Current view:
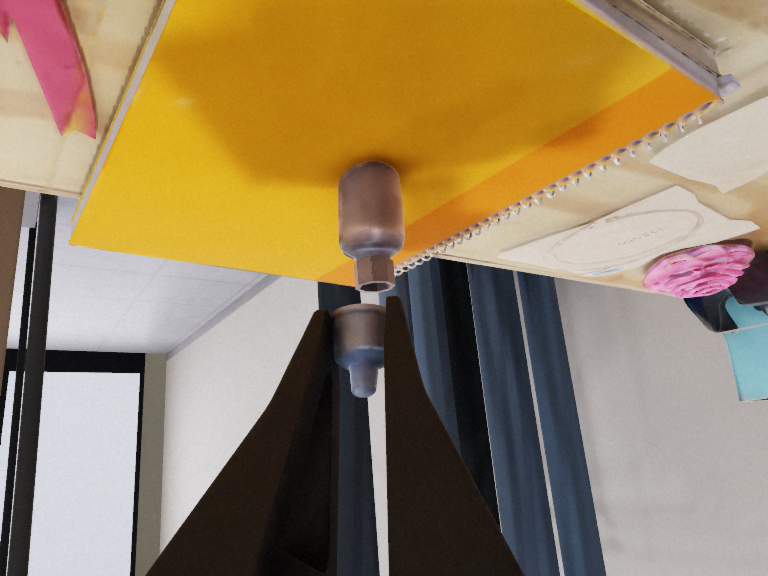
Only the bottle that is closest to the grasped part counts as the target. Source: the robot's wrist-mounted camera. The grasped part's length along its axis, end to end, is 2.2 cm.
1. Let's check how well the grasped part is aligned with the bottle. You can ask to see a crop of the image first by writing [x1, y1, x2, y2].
[180, 190, 440, 450]
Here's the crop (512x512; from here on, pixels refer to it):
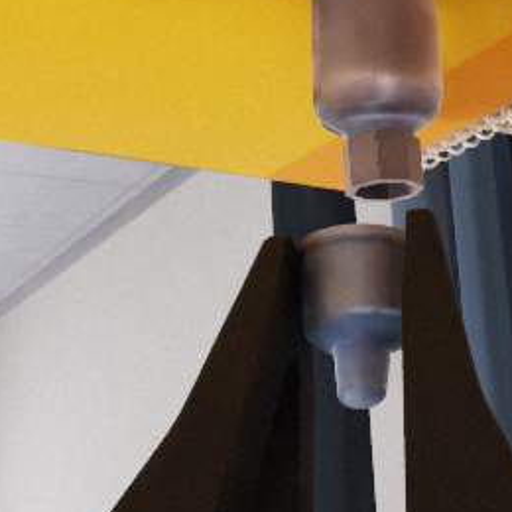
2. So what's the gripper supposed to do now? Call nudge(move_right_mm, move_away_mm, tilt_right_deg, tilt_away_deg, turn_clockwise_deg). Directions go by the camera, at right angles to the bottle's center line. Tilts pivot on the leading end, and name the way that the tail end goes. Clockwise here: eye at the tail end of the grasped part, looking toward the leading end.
nudge(4.6, 22.3, 2, 12, 0)
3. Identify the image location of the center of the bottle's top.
(384, 191)
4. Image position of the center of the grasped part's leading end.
(358, 249)
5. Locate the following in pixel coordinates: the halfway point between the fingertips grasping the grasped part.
(355, 244)
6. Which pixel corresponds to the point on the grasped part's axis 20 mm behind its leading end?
(361, 388)
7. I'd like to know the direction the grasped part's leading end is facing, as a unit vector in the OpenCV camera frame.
[-0.04, -0.87, 0.49]
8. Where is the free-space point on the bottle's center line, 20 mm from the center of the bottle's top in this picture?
(394, 313)
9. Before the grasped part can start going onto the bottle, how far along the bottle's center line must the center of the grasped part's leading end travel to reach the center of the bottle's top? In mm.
15.0 mm
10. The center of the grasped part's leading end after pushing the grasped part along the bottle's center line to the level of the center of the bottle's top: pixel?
(350, 147)
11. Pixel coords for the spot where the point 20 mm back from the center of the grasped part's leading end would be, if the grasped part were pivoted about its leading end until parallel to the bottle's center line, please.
(368, 395)
